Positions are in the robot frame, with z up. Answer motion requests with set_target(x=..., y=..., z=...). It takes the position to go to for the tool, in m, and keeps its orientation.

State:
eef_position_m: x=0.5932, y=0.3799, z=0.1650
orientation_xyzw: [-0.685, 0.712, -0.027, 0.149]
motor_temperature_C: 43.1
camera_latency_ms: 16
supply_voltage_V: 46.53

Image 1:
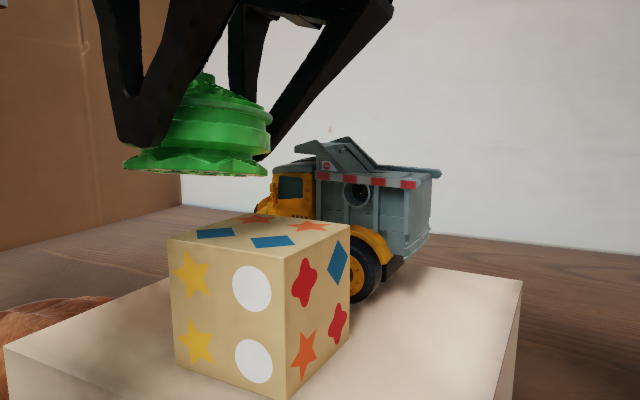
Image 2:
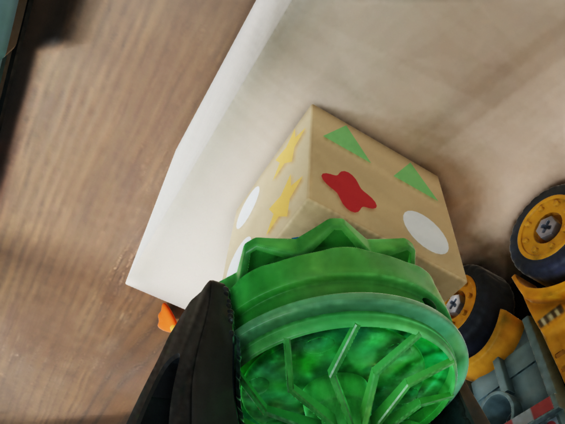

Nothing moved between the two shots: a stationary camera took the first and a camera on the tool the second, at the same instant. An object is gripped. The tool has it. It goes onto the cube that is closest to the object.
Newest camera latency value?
16 ms
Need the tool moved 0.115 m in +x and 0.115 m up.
set_target(x=0.7082, y=0.3799, z=0.2800)
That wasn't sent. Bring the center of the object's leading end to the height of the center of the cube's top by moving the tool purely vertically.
set_target(x=0.5932, y=0.3799, z=0.1432)
